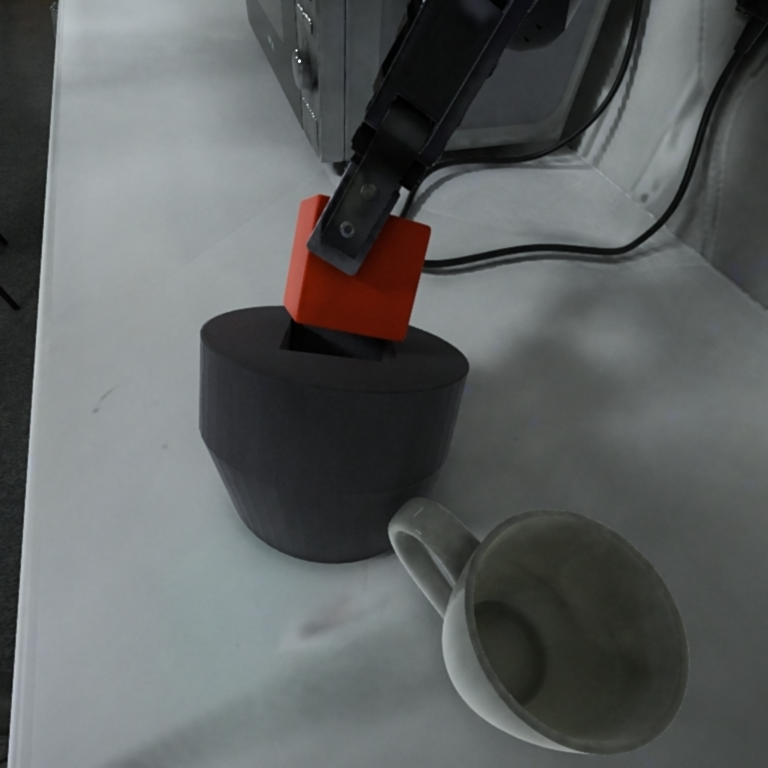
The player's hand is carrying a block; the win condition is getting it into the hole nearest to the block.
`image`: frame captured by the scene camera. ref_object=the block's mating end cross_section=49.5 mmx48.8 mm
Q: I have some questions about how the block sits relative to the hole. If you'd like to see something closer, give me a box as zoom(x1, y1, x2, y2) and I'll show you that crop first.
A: zoom(250, 200, 490, 440)
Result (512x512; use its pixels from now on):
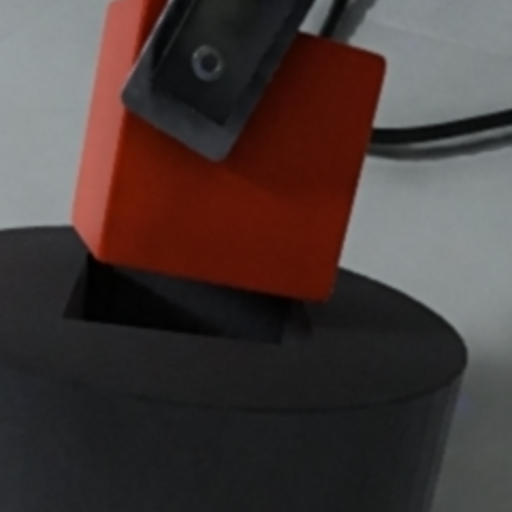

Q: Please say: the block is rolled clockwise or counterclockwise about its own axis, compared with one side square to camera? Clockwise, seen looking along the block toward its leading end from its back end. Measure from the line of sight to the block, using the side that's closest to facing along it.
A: counterclockwise

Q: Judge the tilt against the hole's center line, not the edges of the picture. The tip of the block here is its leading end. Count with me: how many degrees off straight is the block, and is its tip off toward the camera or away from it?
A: 7 degrees, toward the camera.

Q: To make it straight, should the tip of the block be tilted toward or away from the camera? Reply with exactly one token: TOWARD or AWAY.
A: AWAY

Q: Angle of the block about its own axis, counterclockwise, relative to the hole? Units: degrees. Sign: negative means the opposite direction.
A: +12

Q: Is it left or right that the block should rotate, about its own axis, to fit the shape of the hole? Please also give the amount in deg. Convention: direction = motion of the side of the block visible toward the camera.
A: 12 degrees left

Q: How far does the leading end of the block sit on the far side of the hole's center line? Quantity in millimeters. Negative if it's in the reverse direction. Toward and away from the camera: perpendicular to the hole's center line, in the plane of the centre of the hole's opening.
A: +1.9

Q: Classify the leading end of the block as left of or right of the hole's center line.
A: left

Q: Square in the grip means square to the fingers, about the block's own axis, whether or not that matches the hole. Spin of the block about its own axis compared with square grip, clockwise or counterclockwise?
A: counterclockwise

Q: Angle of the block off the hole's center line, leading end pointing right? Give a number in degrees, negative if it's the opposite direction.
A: -5

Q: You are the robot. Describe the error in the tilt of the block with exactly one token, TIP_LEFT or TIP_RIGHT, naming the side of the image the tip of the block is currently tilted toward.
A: TIP_LEFT

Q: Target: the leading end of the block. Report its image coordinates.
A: (191, 261)

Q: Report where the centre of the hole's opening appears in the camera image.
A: (192, 296)

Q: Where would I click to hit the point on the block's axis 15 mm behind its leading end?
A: (205, 193)

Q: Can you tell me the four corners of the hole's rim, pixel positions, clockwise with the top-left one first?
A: (87, 252), (295, 279), (319, 350), (61, 318)

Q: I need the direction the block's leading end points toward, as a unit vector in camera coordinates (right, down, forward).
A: [-0.23, 0.94, 0.24]

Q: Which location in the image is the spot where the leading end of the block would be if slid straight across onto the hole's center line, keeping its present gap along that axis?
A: (197, 264)

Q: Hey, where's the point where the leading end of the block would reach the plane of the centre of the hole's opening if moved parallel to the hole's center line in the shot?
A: (187, 293)

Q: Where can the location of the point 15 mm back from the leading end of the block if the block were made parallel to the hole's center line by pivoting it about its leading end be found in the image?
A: (200, 193)
